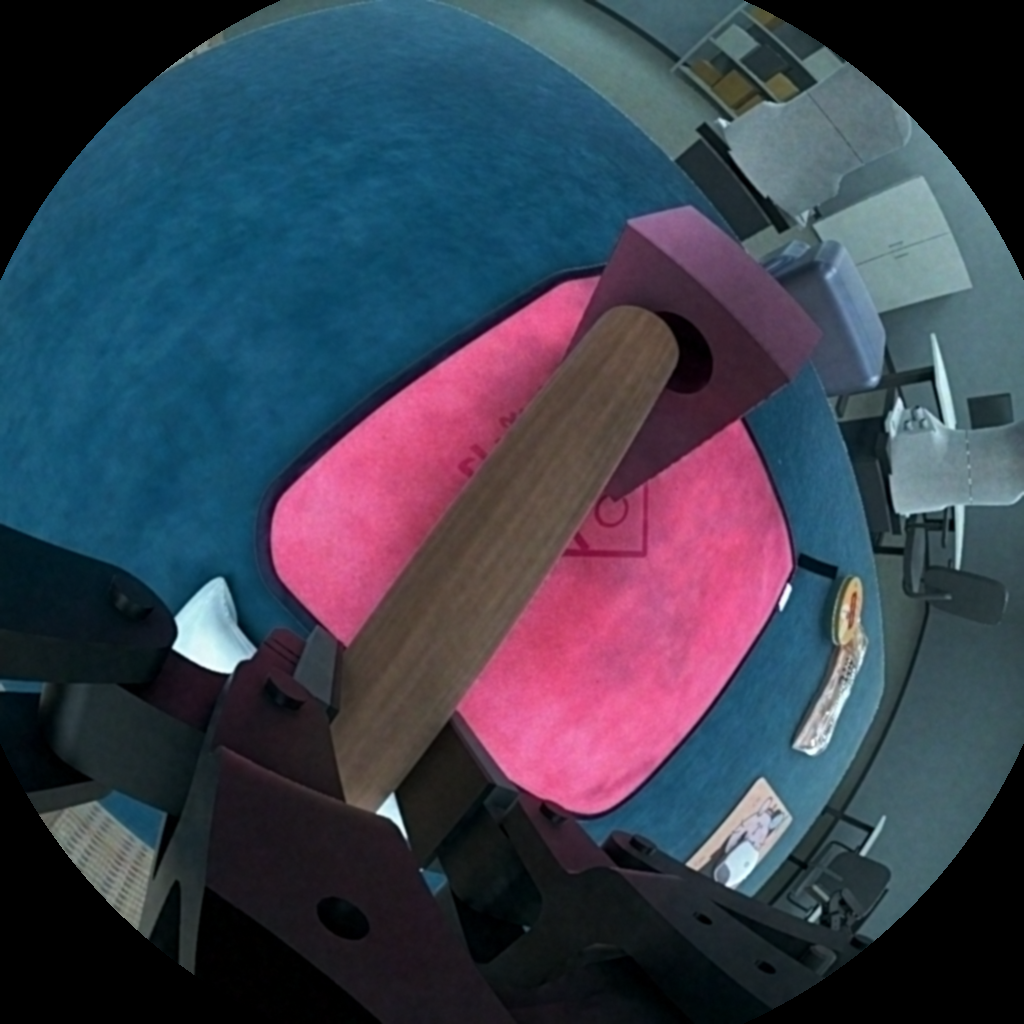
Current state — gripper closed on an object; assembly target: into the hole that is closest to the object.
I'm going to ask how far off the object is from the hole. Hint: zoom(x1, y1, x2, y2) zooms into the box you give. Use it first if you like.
zoom(310, 220, 780, 690)
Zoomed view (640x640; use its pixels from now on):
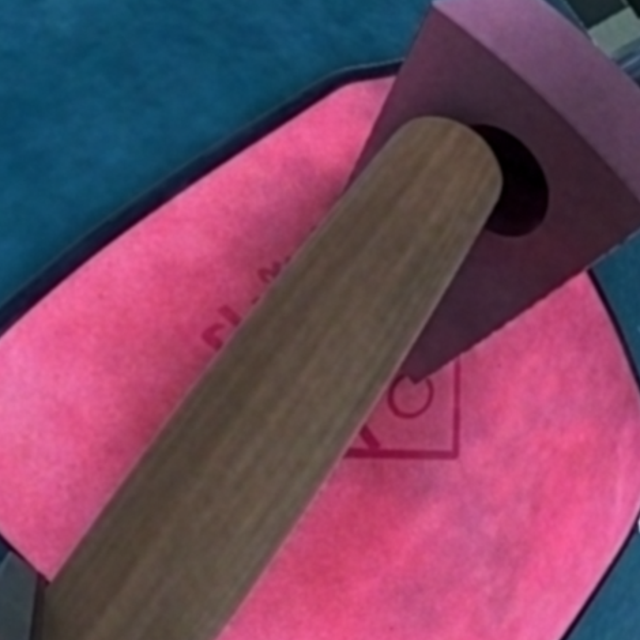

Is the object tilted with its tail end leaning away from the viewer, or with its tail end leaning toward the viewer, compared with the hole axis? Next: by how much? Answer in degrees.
Toward, 2°

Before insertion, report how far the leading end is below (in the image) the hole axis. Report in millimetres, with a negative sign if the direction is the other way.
-8.7

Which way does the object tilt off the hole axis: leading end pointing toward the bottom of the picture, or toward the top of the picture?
Up

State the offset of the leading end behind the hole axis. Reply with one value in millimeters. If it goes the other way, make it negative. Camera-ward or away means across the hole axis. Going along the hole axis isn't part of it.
4.1

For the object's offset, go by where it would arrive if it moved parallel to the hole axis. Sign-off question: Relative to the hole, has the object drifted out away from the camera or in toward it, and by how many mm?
Out away from the camera, 4.1 mm
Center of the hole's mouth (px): [493, 182]
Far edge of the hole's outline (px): [458, 205]
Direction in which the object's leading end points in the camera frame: [0.56, -0.79, 0.26]
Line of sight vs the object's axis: 43°
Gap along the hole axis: 3.2 mm
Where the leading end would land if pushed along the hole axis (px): [457, 156]
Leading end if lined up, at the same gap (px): [485, 188]
